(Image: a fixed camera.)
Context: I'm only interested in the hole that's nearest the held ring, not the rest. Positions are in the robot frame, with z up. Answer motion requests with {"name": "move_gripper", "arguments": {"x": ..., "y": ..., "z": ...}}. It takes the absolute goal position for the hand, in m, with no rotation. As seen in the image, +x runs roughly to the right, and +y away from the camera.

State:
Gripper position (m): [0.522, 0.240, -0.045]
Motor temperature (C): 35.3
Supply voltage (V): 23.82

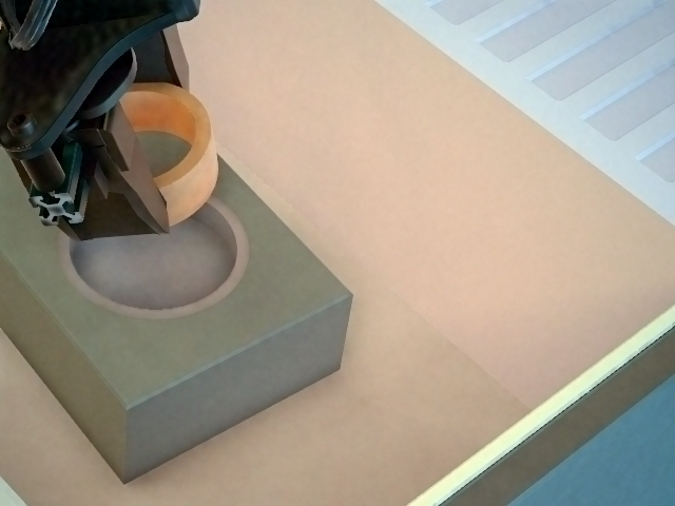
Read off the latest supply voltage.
23.82 V
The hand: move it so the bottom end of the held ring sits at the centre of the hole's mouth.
{"name": "move_gripper", "arguments": {"x": 0.527, "y": 0.225, "z": -0.057}}
